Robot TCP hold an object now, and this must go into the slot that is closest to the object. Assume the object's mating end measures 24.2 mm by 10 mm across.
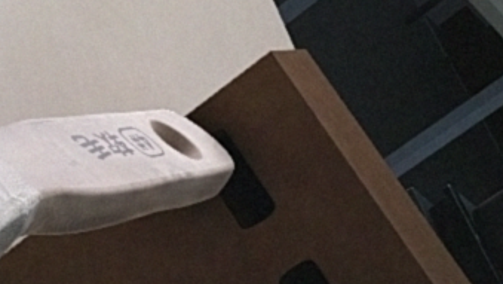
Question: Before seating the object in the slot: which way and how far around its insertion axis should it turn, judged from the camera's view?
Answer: clockwise 17°

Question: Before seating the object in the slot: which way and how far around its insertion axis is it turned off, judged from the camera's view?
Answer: counterclockwise 17°

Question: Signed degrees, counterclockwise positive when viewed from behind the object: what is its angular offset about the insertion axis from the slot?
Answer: +17

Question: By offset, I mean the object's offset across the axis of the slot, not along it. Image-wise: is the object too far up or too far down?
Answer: Too far up

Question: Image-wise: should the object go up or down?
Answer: Down

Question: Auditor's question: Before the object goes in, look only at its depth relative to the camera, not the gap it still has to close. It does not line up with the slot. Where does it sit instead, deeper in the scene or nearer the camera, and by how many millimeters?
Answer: Deeper in the scene, 4 mm

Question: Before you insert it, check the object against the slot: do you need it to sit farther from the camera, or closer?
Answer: Closer

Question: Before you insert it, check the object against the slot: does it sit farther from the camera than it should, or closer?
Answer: Farther
